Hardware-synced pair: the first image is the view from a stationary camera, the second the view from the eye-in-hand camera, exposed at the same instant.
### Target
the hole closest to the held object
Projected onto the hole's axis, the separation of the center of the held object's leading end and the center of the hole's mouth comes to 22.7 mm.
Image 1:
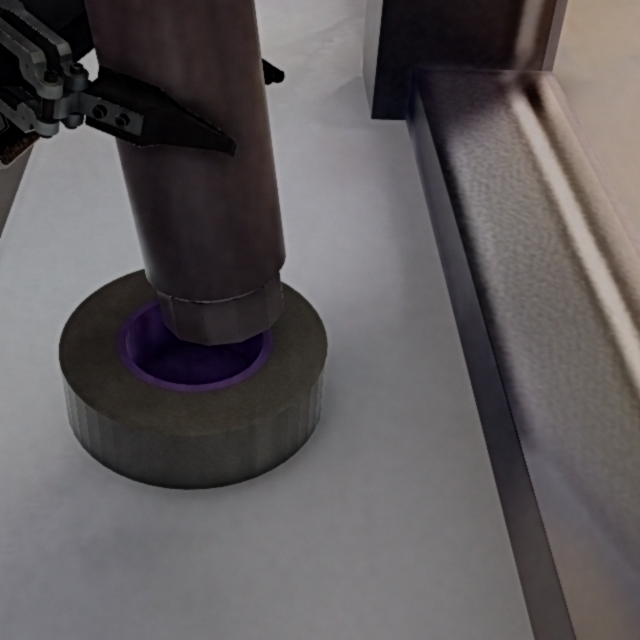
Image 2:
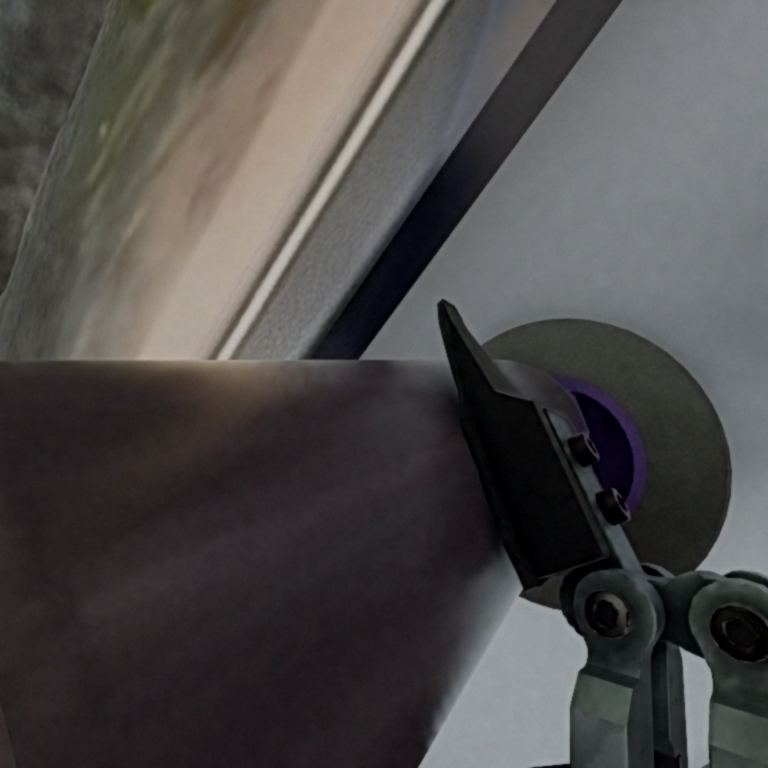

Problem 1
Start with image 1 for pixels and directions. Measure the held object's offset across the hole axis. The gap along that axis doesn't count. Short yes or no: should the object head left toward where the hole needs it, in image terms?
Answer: Yes

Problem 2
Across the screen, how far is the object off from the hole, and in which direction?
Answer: 15.5 mm to the right

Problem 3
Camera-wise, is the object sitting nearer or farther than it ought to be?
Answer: nearer

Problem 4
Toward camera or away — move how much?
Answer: 2.9 mm away from the camera.

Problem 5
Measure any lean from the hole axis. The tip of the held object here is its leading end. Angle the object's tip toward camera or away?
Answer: away

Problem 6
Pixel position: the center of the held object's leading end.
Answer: (224, 308)

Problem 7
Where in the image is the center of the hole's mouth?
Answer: (195, 338)

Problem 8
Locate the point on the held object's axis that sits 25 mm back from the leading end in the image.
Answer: (217, 268)

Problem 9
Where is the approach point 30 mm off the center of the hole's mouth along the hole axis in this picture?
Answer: (193, 294)

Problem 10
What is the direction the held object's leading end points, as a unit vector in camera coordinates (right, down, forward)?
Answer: [0.08, 0.81, 0.59]

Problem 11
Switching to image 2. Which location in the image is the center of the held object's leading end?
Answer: (515, 434)

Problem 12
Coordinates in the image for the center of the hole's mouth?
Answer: (550, 459)

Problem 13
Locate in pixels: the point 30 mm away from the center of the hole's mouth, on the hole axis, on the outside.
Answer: (532, 463)

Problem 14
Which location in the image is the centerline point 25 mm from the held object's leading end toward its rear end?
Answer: (499, 443)

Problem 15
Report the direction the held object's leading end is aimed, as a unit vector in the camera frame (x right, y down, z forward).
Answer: [0.52, -0.05, 0.85]

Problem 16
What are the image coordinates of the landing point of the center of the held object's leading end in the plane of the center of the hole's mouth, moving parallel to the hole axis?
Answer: (530, 434)

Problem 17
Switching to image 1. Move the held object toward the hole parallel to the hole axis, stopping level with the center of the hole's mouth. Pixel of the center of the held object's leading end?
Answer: (224, 341)
